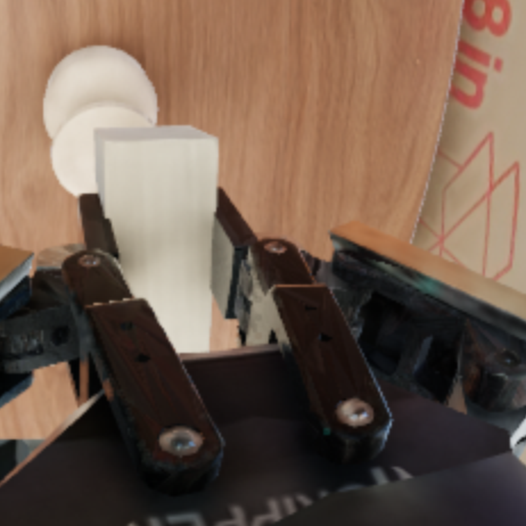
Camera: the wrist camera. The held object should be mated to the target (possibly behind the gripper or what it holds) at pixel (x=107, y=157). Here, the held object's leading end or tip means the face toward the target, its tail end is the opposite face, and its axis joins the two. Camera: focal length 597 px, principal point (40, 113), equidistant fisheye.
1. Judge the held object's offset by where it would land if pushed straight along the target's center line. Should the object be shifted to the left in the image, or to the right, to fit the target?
It should be shifted to the left.

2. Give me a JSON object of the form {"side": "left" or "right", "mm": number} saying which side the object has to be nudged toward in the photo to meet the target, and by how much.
{"side": "left", "mm": 8}

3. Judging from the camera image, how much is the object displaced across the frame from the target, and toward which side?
8 mm toward the right

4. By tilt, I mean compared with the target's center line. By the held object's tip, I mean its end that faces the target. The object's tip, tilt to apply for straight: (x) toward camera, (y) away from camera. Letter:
x

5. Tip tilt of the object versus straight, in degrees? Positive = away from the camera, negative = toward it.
+19°

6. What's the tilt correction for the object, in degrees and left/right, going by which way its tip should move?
5° right

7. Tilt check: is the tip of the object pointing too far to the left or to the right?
left

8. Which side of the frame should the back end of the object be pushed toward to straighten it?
Left

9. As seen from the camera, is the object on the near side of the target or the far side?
far

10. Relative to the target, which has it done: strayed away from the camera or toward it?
away

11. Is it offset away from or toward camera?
Away
